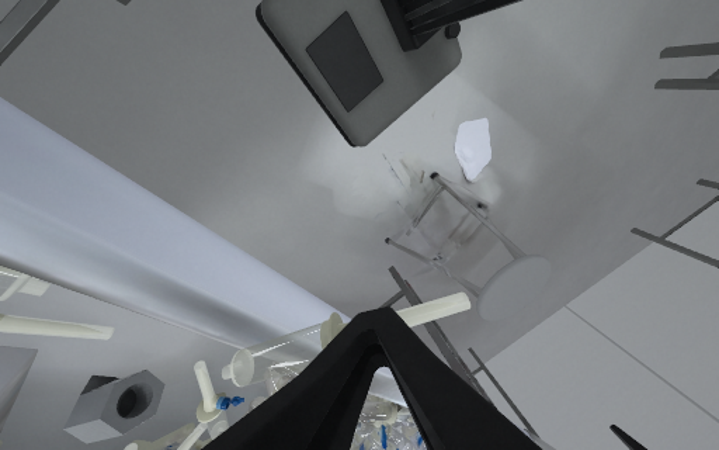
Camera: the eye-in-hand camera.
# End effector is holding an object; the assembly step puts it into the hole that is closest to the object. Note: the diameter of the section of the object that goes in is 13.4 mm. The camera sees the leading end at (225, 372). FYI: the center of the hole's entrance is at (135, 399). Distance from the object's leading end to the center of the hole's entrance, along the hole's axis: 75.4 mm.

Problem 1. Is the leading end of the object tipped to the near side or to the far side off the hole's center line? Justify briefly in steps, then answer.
If it were straight, the object would be seen about 37° from end-on
It's seen about 52° from end-on
Its back end leans 52 - 37 = 15° to the far side, so its leading end points to the near side
Final answer: Near side
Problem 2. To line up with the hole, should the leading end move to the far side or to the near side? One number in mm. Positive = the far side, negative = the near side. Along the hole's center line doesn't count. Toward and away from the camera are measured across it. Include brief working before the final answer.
Leading end at (225, 372), hole at (135, 399)
Gap along the axis ≈ 75.4 mm
Pushed straight in, it lands at (119, 404)
Its miss has a component of 16.8 px to the near side
Scale that way ≈ 2.63 px/mm
Offset = 16.8 / 2.63 = 6.4 mm
Final answer: 6.4
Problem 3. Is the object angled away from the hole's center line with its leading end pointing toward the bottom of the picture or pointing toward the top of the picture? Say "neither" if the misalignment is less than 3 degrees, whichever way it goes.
neither
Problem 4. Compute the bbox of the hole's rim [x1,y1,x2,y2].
[116, 382, 153, 418]
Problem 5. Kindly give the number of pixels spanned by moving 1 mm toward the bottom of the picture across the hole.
2.3
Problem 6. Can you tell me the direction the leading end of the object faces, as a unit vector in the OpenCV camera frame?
[-0.94, 0.32, 0.08]
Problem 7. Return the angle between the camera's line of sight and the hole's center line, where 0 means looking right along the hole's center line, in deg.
25 degrees
